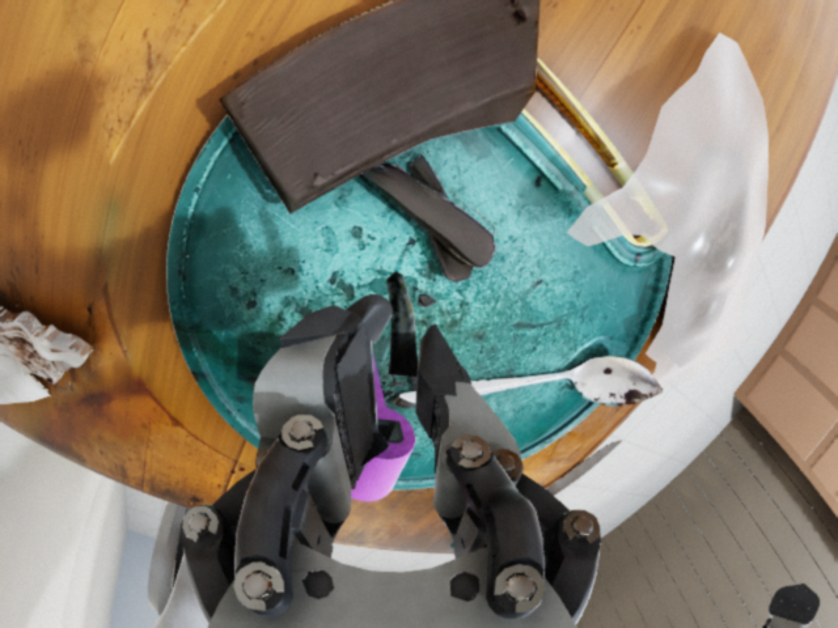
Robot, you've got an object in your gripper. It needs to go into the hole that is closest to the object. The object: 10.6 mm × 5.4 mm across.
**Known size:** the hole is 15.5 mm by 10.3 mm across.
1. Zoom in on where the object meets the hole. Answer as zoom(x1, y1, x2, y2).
zoom(270, 250, 520, 500)
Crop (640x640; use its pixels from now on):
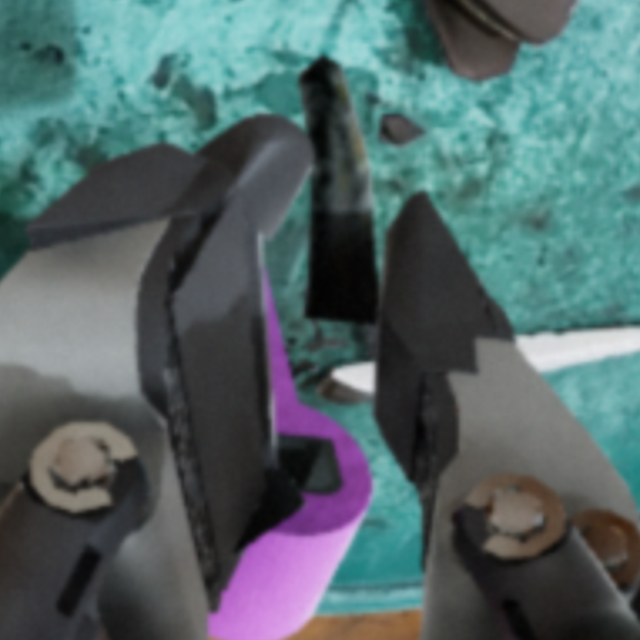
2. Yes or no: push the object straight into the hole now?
No. Tilt the object's rear end 18 deg right and 11 deg away from the camera, pivoting on its leading end. Roll it 16 deg counterclockwise, as seen from its rear end. Then guide it straight in.
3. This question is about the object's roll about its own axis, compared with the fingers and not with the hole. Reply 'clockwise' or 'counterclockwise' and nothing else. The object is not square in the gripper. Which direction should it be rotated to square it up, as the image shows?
counterclockwise
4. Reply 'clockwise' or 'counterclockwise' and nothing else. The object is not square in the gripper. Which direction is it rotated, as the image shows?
clockwise
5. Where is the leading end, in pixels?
(341, 314)
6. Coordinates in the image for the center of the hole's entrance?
(282, 462)
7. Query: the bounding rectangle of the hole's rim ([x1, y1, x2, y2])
[232, 433, 332, 488]
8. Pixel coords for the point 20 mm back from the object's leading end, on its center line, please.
(334, 198)
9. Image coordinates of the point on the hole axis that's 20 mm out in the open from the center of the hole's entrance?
(319, 370)
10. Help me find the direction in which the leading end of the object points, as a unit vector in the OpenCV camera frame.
[0.02, 0.82, 0.57]
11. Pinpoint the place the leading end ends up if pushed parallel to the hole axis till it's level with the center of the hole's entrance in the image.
(283, 460)
